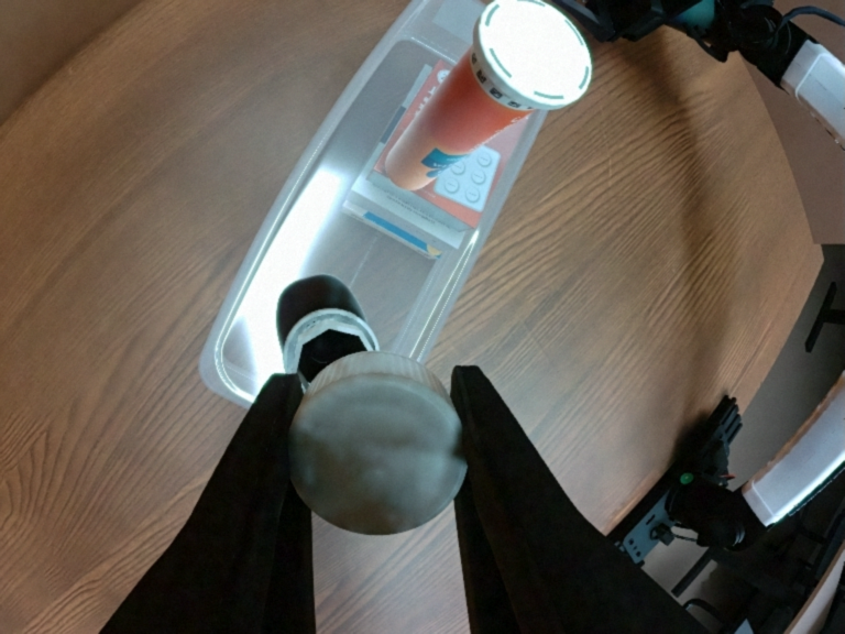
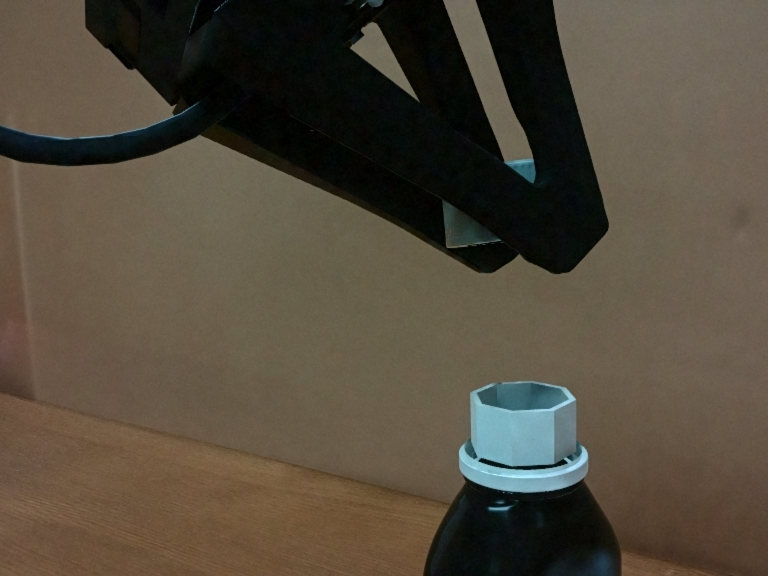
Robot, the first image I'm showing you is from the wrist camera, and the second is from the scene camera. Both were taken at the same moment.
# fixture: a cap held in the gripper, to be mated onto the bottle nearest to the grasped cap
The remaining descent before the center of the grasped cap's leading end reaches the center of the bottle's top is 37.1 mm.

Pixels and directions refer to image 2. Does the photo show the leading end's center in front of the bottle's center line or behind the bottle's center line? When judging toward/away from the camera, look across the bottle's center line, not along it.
in front
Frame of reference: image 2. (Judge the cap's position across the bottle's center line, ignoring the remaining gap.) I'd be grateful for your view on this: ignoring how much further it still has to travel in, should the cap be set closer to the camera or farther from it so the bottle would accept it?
farther
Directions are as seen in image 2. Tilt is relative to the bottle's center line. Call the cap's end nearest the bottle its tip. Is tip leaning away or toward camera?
toward
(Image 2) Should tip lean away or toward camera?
away
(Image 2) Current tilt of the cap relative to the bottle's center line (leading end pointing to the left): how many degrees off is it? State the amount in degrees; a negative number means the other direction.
-6
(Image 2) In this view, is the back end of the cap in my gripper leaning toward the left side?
Yes
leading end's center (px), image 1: [376, 427]
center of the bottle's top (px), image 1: [335, 368]
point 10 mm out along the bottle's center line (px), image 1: [338, 376]
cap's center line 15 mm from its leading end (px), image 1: [377, 462]
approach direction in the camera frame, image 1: [-0.28, -0.09, 0.96]
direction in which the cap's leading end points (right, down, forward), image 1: [-0.10, -0.12, 0.99]
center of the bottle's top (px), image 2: [522, 396]
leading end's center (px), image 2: [514, 240]
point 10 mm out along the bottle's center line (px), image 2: [521, 354]
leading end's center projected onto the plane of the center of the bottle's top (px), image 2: [516, 404]
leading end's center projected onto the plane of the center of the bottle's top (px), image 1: [353, 380]
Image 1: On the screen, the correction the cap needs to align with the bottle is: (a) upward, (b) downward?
(a) upward
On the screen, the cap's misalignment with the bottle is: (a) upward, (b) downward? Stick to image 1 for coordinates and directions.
(b) downward
